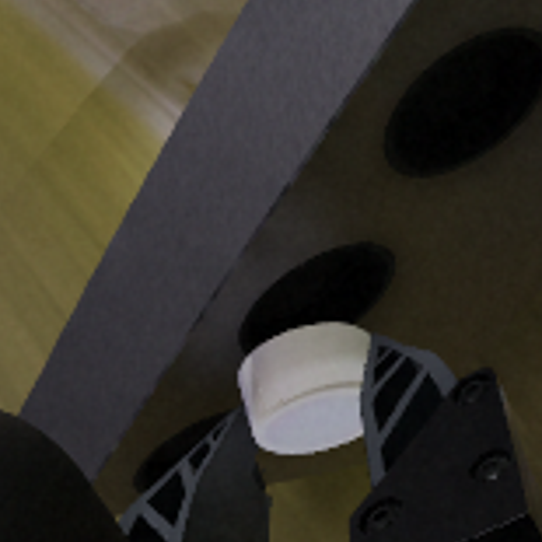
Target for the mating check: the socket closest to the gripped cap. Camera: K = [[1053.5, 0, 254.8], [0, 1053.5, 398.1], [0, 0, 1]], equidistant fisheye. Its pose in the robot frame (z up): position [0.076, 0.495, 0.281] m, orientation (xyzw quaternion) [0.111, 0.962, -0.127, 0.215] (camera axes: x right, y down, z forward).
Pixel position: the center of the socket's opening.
(318,303)

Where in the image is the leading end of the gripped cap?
(305,360)

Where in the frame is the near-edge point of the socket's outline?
(299,270)

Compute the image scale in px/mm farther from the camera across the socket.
2.3

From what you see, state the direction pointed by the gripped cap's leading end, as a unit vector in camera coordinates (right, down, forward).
[-0.24, -0.86, 0.46]

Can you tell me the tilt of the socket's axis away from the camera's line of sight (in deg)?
63.3

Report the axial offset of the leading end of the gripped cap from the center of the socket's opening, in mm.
5

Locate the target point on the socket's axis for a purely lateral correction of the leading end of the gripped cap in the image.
(331,324)

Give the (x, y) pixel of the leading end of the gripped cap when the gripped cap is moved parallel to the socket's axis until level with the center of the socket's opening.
(293,340)

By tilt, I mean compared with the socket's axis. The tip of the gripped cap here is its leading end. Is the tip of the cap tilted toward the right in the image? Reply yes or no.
yes

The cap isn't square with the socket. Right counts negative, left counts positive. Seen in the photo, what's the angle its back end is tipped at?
12.2°

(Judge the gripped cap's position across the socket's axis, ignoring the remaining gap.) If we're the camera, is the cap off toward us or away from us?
away from us

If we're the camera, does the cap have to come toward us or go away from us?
toward us

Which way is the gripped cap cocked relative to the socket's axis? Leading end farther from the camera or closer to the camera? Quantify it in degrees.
5.1° farther

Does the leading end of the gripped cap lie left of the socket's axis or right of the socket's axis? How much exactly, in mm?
8 mm left

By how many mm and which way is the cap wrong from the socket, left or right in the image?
8 mm left

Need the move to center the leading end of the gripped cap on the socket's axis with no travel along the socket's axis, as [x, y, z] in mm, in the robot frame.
[-8.9, -3.3, 5.8]

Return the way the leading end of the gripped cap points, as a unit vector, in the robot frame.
[0.16, -0.98, -0.13]

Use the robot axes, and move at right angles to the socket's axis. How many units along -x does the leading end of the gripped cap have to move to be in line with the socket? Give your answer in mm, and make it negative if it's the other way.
9
